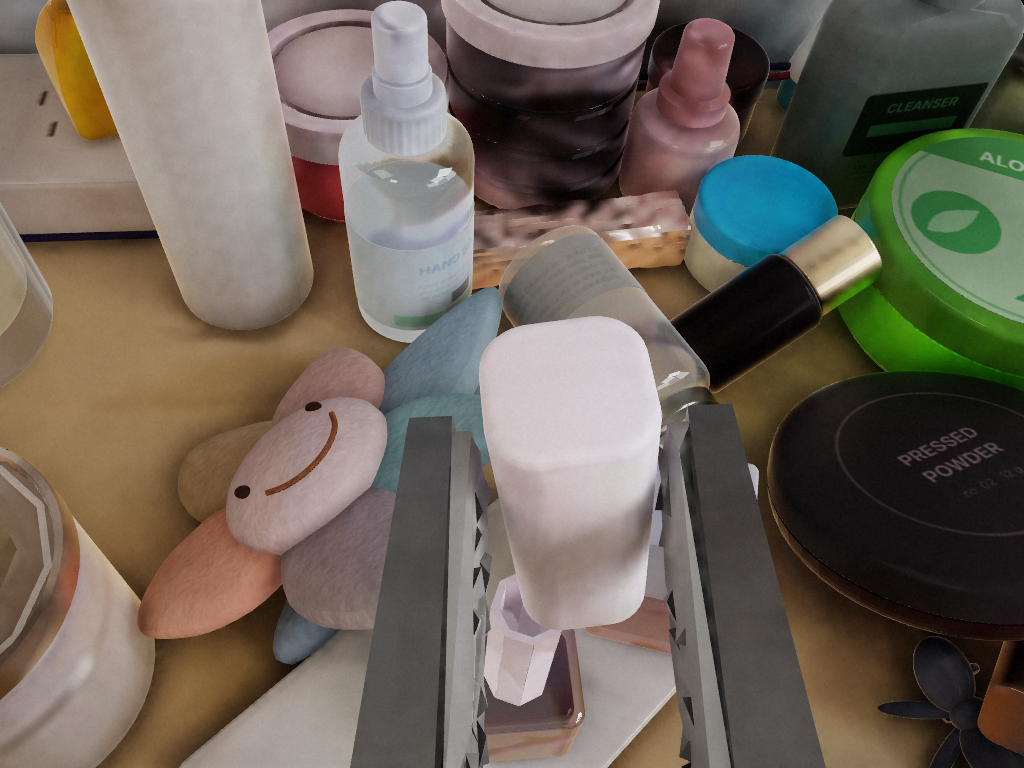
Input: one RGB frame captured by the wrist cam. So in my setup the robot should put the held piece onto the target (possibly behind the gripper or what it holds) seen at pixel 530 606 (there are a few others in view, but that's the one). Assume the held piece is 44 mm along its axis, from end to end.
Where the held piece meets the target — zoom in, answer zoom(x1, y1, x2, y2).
zoom(250, 178, 840, 768)
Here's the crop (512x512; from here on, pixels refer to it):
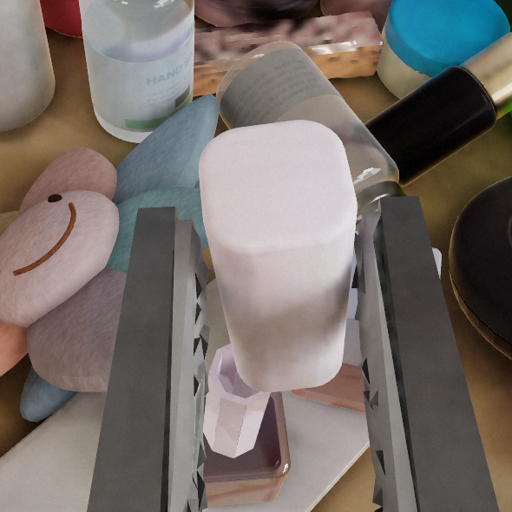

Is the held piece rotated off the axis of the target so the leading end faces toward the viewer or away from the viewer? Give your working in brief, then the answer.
If it were straight, the held piece would be seen about 24° from end-on
It's seen about 22° from end-on
Its top leans 24 - 22 = 2° toward the viewer, so its leading end points away from the viewer
=> away

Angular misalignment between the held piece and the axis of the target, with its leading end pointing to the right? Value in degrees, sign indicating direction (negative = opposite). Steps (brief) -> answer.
Leading end at [286, 339]
30 mm back along its center line: [279, 241]
If it were straight, that would be at [315, 239]
The difference has a component of 34.7 px to the left
At about 8.39 px/mm, that's 34.7 / 8.39 = 4.1 mm
Its top leans asin(4.1 / 30) = 8° that way, so its leading end points to the right
=> +8

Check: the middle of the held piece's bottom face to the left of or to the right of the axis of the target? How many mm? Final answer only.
right, 5.9 mm

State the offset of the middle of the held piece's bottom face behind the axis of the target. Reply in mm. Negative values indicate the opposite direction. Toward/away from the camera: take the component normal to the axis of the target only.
-9.9
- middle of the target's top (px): [243, 371]
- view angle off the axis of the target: 21°
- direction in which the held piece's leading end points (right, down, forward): [0.09, 0.56, 0.82]
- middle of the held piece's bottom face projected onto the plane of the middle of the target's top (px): [260, 425]
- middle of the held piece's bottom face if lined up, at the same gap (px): [262, 273]
